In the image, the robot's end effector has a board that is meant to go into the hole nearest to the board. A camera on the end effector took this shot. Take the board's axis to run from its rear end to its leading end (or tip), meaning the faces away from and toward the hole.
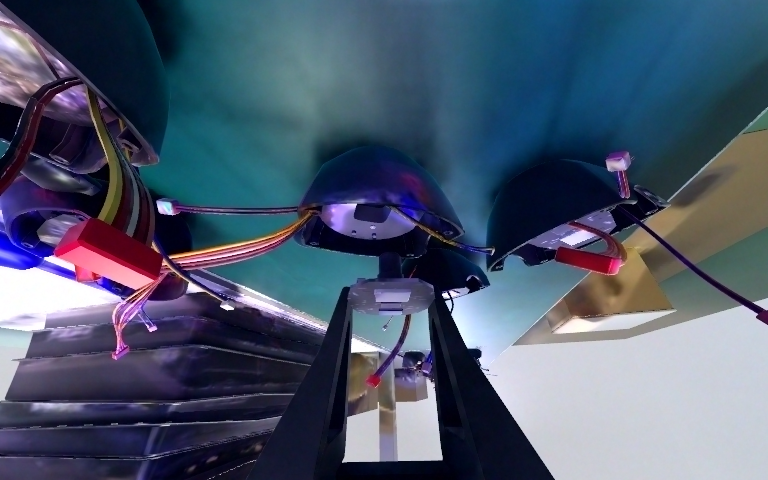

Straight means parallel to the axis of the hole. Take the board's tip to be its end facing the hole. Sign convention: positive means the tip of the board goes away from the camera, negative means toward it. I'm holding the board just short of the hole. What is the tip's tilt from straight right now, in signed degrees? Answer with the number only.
-3
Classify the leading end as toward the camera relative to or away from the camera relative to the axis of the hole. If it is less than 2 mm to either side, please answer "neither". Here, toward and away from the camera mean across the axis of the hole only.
neither
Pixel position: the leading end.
(389, 255)
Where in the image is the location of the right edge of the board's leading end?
(401, 255)
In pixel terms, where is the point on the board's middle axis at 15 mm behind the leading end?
(390, 282)
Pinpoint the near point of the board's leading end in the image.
(390, 250)
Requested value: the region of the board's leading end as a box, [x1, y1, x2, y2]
[378, 250, 400, 259]
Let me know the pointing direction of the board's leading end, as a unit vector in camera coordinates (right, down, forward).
[-0.01, -0.88, 0.47]
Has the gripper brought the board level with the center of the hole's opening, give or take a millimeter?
no
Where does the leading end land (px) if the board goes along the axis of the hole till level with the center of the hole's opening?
(388, 211)
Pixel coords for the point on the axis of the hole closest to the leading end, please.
(372, 256)
